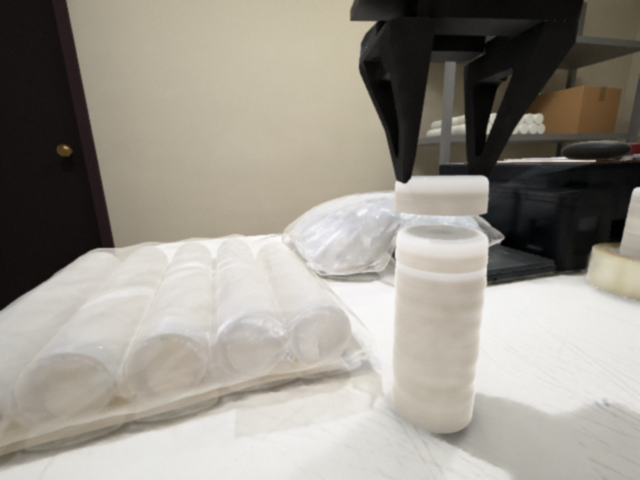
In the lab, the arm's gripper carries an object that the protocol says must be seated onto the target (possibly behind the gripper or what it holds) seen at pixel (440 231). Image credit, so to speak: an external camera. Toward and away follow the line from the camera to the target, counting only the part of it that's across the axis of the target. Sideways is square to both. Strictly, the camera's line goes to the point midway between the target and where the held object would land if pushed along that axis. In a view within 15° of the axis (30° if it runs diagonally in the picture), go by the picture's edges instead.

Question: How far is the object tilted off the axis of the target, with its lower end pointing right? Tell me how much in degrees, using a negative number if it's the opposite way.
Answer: 0

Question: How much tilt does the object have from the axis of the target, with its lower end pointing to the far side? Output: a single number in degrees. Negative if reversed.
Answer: -3

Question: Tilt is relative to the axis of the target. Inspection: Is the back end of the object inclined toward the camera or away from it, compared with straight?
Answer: The back end is inclined 3° away from the camera.

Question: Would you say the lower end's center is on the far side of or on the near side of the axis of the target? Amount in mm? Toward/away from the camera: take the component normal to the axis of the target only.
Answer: Can't tell exactly from this view: somewhere between 1.0 mm to the near side and 12.0 mm to the far side. A closer look or another angle would help.
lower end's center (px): [438, 210]
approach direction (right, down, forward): [0.03, 0.97, 0.24]
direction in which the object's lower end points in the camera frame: [0.01, 0.98, 0.20]
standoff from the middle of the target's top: 12.3 mm
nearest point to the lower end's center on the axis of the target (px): [442, 211]
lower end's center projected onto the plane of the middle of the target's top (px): [437, 229]
